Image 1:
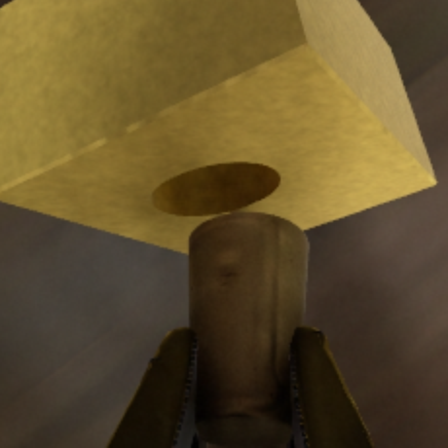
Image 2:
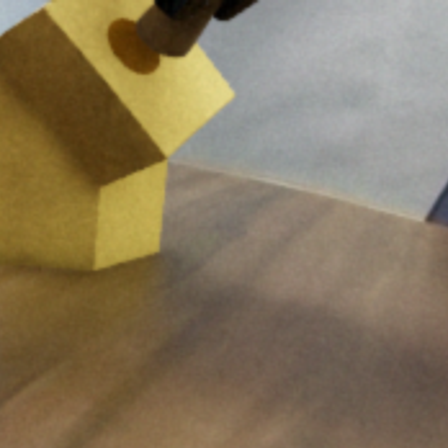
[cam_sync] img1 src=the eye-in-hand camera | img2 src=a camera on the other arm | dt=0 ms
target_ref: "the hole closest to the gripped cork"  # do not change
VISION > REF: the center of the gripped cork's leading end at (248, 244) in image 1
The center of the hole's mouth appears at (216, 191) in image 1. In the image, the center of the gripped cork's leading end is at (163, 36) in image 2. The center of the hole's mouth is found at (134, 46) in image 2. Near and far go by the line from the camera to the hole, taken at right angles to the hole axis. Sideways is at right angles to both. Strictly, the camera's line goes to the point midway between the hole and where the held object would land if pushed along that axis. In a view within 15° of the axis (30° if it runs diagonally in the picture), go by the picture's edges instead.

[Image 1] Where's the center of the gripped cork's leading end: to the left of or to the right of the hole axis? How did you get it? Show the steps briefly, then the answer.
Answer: Leading end at (248, 244), hole at (216, 191)
Gap along the axis ≈ 10.8 mm
Pushed straight in, it lands at (237, 188)
Its miss has a component of 21.6 px right
Scale that way ≈ 5.52 px/mm
Offset = 21.6 / 5.52 = 3.9 mm
Final answer: right
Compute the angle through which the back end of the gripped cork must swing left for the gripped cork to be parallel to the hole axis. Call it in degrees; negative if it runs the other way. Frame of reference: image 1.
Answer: -11
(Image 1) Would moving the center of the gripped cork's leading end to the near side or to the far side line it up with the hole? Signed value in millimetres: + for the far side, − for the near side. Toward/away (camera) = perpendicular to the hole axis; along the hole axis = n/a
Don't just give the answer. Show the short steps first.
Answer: Image 1: leading end at (248, 244), hole at (216, 191)
Image 2: leading end at (163, 36), hole at (134, 46)
Let g be the gap along the axis, d the offset away from image 1's camera, and s the offset to the right in image 1
s ≈ 3.9 mm
In image 1 it looks 10.1 mm out along the axis: 0.93 g + 0.37 d - 0.01 s = 10.1
In image 2 it looks 1.7 mm across the axis (down is positive): 0.93 d + 0.36 s = 1.7
Solving: g = 10.8 mm, d = 0.3 mm
Final answer: -0.3
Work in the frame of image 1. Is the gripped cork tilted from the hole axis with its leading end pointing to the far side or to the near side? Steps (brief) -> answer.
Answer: If it were straight, the gripped cork would be seen about 73° from end-on
It's seen about 58° from end-on
Its back end leans 73 - 58 = 15° to the near side, so its leading end points to the far side
Final answer: far side
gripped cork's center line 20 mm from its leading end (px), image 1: (246, 357)
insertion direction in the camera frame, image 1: [-0.18, -0.88, 0.44]
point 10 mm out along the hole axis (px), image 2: (153, 36)
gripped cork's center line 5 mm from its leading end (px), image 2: (169, 28)
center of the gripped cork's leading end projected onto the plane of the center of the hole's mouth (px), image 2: (142, 47)
